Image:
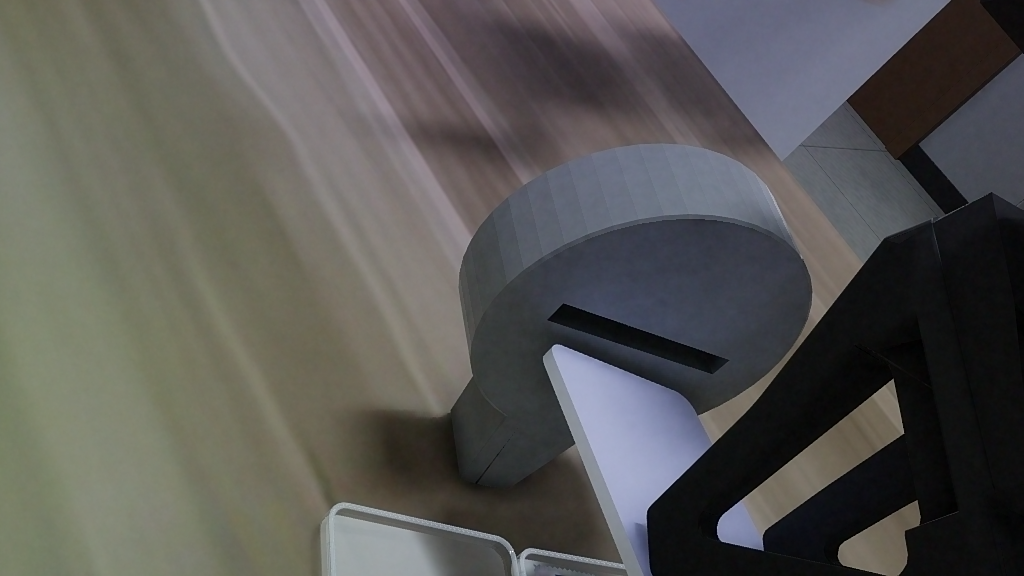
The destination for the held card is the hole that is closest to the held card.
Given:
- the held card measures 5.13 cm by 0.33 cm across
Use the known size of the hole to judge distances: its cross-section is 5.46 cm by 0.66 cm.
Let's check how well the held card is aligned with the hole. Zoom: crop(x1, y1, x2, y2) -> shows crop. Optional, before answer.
crop(410, 176, 810, 576)
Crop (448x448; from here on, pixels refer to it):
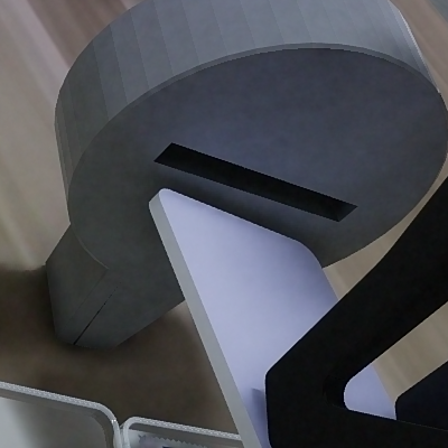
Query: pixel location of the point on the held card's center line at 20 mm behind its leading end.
[264, 290]
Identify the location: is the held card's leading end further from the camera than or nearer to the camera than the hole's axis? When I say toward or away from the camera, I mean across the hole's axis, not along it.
further
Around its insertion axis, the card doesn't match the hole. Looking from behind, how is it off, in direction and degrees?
Clockwise by 6°
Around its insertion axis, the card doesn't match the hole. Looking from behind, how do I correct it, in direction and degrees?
Counter-clockwise by 6°
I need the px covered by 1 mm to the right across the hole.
4.6
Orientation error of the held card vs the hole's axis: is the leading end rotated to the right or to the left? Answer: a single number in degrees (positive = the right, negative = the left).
-7
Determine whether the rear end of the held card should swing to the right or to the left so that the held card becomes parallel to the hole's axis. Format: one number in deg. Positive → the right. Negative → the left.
-7
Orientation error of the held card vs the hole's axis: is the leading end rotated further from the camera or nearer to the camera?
further
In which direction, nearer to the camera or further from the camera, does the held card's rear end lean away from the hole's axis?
nearer
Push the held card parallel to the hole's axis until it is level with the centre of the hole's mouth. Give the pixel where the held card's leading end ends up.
[228, 208]
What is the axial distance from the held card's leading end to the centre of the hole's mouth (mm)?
4 mm
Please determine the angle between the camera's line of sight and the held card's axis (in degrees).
53°
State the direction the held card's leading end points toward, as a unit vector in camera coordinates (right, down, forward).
[-0.26, -0.67, 0.69]
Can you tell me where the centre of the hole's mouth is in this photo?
[260, 184]
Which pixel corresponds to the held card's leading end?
[231, 221]
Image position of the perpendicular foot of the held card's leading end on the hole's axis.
[264, 197]
